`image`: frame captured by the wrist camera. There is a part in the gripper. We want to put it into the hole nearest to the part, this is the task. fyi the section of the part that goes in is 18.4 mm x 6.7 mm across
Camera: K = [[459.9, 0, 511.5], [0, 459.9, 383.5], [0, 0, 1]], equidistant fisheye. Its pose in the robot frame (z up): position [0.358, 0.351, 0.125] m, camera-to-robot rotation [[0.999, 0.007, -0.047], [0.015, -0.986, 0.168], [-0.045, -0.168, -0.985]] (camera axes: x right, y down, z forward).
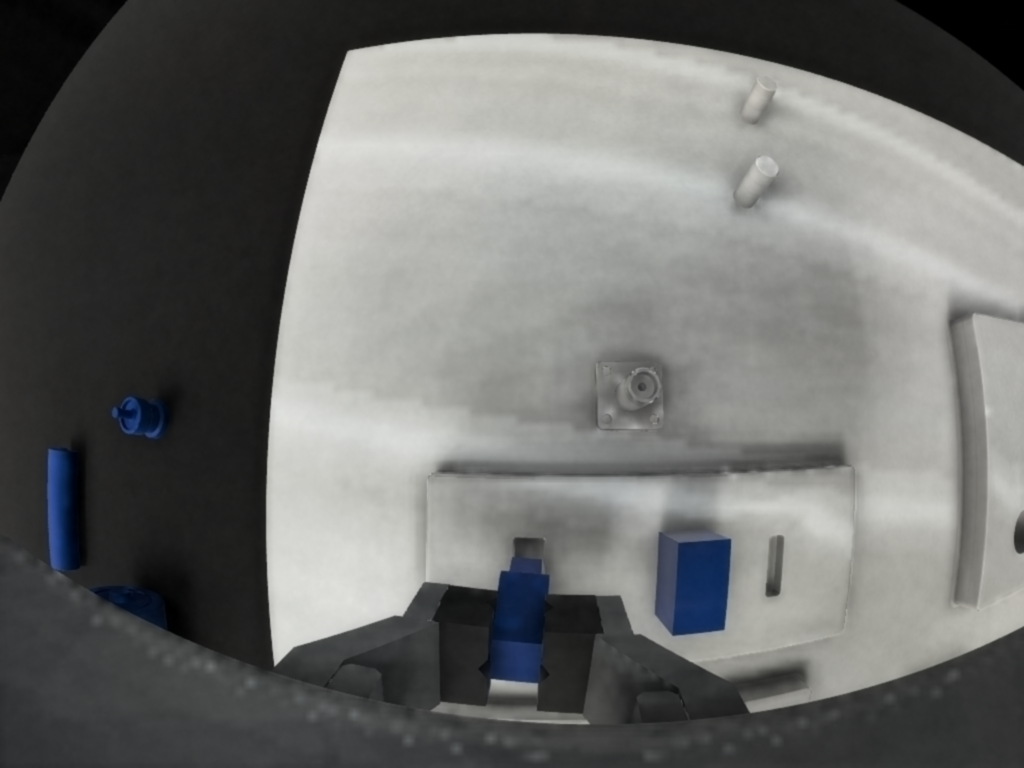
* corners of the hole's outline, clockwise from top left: (513, 537), (545, 537), (543, 615), (511, 614)
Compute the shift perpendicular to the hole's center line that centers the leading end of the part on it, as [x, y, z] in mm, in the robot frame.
[0.9, 2.4, 0.0]
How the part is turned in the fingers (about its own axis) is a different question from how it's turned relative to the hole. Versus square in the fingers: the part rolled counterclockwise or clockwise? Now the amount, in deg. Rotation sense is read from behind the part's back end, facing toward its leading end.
clockwise, 1°
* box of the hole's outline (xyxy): [511, 537, 545, 615]
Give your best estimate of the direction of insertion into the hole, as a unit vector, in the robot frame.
[0.00, 0.00, -1.00]
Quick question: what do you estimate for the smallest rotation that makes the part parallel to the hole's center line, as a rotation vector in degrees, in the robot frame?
[-15, 2, 0]
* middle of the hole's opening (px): (528, 577)
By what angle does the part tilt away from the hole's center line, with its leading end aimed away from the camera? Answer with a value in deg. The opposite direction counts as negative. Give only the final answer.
-15
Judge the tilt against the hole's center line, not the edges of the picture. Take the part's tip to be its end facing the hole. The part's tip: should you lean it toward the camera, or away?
away
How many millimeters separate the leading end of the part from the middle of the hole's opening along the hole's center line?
Unclear from nearly end-on: about 0 to 11 mm. A look from the side would help.
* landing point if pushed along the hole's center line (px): (524, 586)
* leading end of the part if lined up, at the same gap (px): (528, 583)
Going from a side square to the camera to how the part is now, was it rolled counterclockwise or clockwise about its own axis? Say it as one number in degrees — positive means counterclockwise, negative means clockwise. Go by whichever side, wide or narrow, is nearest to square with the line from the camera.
1
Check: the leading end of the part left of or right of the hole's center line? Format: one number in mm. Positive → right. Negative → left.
-0.8
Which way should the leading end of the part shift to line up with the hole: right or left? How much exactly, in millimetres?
right, 0.8 mm
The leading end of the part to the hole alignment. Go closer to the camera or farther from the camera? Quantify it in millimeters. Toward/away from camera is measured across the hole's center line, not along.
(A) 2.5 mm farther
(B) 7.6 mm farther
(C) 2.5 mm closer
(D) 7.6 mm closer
C
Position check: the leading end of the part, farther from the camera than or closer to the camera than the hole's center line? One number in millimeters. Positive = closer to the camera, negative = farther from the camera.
-2.5
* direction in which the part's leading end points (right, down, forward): [0.08, -0.09, 0.99]
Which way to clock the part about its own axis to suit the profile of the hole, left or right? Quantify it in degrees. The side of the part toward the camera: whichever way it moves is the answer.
left, 4°
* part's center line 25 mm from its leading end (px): (515, 661)
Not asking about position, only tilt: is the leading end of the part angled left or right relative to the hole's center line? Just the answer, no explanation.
right
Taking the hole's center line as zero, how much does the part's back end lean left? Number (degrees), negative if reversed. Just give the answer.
2
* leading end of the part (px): (524, 593)
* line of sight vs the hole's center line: 14°
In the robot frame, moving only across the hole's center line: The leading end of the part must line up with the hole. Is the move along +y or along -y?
+y
